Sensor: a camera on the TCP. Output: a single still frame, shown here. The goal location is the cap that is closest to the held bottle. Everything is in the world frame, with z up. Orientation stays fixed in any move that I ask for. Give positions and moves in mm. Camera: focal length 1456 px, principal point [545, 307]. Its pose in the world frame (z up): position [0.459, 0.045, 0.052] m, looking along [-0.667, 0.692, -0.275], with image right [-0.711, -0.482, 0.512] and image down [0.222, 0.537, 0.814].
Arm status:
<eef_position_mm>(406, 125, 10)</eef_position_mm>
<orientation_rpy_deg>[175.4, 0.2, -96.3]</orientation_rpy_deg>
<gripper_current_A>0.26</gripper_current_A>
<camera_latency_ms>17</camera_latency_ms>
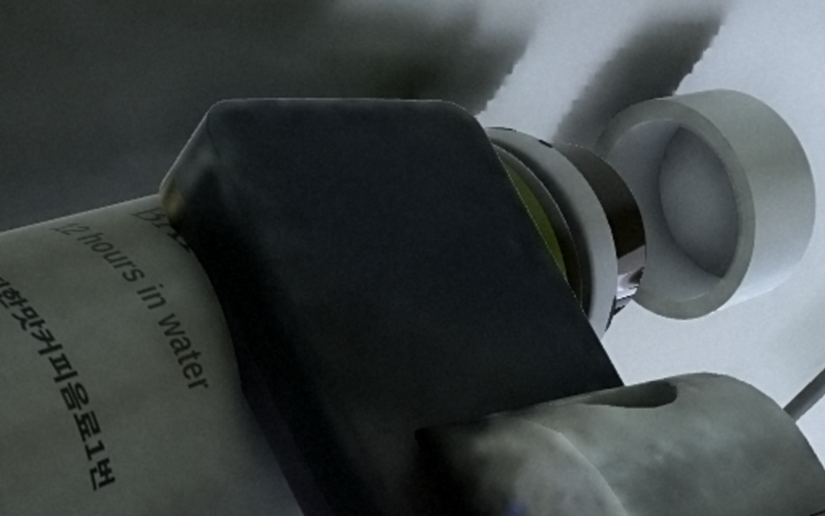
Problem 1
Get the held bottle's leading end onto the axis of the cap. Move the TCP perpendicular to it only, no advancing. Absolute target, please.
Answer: (406, 128, 9)

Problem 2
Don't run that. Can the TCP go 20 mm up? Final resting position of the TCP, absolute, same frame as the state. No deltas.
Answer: (406, 125, 30)
